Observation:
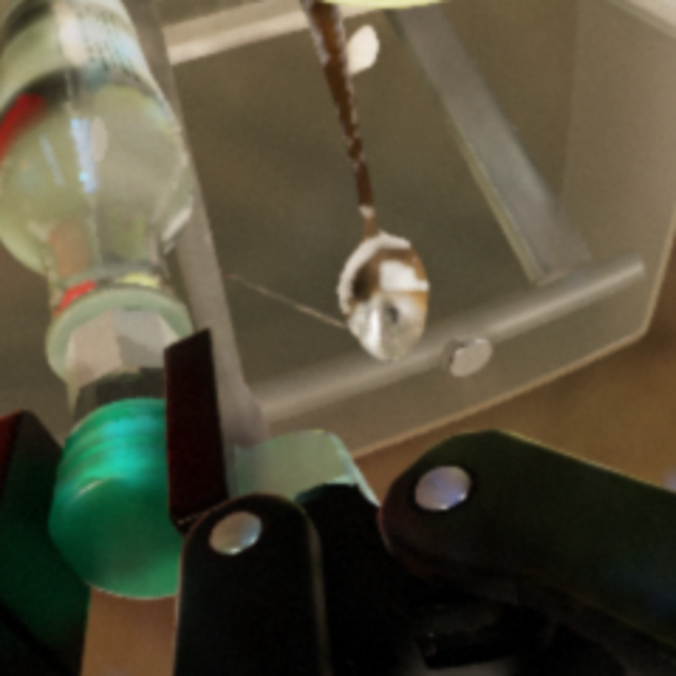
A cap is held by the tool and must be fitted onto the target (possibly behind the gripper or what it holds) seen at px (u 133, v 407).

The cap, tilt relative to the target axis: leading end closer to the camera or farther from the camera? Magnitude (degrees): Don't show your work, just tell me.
Farther, 19.3°

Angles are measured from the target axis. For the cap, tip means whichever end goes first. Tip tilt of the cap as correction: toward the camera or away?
As correction, the tip should be tilted 19.3° toward the camera.

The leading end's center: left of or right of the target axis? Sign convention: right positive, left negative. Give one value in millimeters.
-0.1

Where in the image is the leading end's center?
(145, 467)

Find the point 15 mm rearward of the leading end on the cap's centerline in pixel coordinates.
(143, 532)

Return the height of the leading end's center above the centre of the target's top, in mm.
12.4 mm

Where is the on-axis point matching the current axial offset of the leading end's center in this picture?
(146, 468)

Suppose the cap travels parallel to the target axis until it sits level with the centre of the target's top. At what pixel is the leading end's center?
(133, 406)
